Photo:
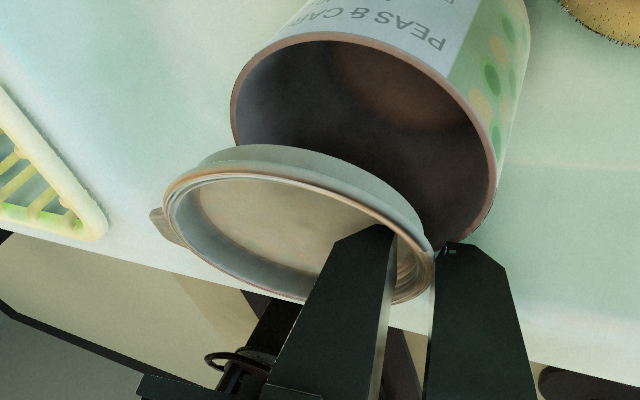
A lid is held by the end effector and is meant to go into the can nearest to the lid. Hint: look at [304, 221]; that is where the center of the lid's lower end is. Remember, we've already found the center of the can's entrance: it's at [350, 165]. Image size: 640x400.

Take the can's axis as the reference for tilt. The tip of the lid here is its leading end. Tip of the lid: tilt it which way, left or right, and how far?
12° to the right
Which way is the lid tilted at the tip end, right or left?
Left
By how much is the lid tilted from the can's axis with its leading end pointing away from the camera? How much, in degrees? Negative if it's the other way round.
-5
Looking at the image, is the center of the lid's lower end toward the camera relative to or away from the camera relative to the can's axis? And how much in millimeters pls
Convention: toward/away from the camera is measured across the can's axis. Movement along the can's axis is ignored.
away, 18 mm
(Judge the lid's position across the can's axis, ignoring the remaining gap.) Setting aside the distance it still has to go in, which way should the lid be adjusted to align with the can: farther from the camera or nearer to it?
Nearer
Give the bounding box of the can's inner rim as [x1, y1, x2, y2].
[235, 41, 488, 251]
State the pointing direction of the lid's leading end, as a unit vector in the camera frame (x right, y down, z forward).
[0.23, -0.82, 0.52]
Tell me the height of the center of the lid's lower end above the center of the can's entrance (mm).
8 mm
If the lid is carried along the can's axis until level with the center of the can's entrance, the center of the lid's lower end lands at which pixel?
[316, 200]
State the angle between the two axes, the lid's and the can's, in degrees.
13°
